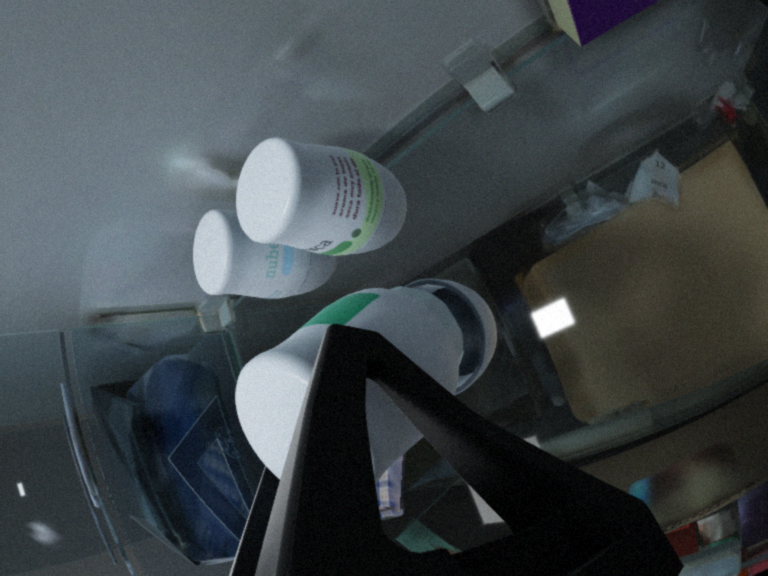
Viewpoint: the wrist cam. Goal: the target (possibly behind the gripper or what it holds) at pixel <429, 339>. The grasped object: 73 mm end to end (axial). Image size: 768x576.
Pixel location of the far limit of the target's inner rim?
(388, 352)
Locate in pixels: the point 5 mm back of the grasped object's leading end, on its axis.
(404, 345)
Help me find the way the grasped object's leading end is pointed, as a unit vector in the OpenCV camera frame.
[0.46, -0.23, 0.86]
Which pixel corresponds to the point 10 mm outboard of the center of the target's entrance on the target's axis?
(417, 343)
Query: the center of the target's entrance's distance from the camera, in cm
15.6 cm
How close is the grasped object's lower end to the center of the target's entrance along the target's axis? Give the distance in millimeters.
13.0 mm
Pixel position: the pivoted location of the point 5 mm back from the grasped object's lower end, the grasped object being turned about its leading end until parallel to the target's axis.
(402, 342)
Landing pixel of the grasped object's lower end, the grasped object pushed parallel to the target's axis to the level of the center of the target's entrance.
(425, 335)
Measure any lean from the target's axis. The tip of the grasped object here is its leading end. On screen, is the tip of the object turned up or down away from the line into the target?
up
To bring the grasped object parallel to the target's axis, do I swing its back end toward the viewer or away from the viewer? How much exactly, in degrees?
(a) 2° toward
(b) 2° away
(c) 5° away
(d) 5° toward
c
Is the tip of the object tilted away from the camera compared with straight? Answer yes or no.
yes
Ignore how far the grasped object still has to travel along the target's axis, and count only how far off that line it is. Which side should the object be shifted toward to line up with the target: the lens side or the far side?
the lens side
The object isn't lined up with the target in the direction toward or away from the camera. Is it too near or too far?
Too far
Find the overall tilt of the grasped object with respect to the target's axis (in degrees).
14°
